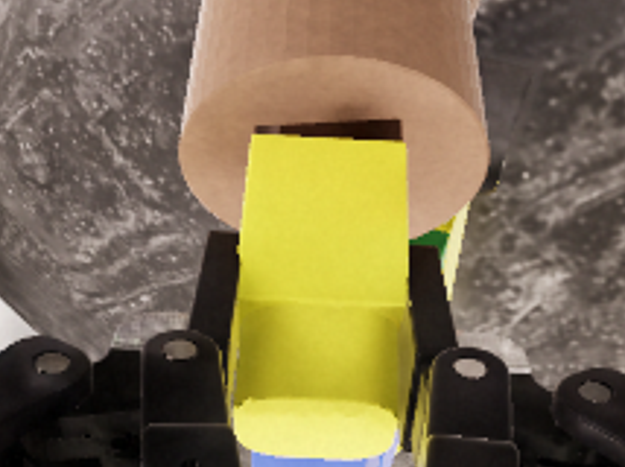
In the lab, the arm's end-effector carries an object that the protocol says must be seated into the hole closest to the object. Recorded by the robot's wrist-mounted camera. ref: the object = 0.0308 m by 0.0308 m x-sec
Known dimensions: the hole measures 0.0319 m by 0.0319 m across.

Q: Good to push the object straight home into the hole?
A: Not yet. Twist the object 8° anticlockwise, as seen from its back end. Shift the object 2 mm to the right and 10 mm further from the camera. Then slide it straight in.
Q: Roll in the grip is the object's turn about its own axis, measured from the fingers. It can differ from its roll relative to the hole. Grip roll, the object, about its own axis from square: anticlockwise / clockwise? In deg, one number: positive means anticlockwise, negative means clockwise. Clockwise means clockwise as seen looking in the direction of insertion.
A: 2
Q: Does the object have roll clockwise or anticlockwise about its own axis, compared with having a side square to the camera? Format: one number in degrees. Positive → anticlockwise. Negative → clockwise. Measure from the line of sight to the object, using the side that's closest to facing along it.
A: -1
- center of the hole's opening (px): x=334, y=168
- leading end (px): x=326, y=183
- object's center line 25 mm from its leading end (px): x=321, y=286
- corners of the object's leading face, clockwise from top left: x=251, y=132, x=406, y=141, x=392, y=228, x=254, y=221
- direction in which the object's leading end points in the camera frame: [0.02, -0.72, 0.70]
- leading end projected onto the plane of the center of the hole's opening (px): x=326, y=138
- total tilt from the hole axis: 2°
